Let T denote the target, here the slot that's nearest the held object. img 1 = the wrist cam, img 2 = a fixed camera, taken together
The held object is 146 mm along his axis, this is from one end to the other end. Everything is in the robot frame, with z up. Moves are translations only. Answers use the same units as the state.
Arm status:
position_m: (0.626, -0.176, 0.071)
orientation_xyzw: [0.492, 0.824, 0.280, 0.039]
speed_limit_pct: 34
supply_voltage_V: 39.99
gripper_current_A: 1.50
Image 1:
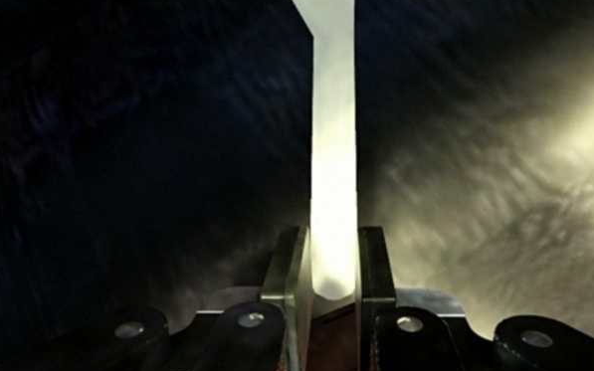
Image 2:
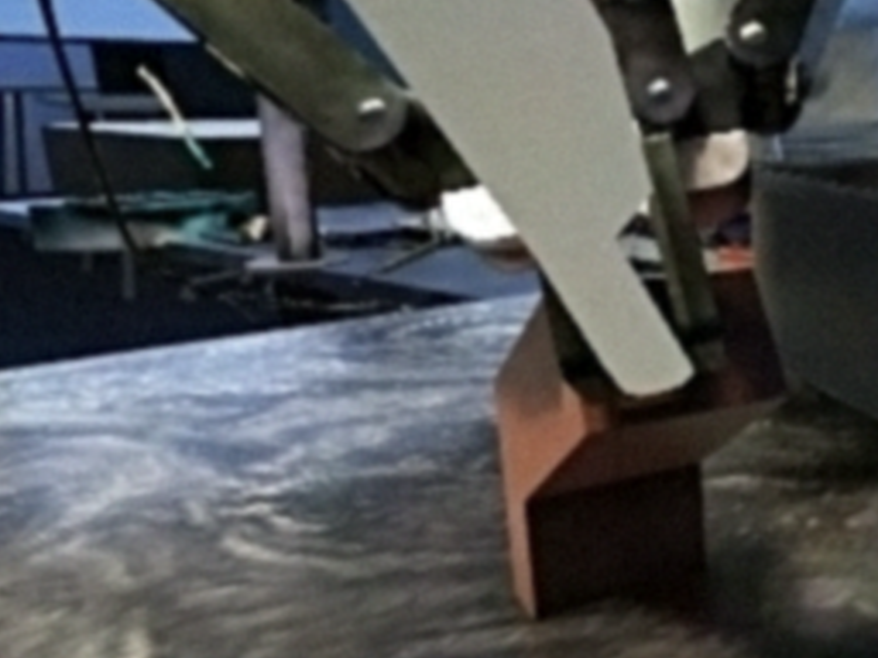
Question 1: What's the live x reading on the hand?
0.626 m

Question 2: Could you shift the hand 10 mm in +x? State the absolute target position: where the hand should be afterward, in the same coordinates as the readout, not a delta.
(0.636, -0.176, 0.071)
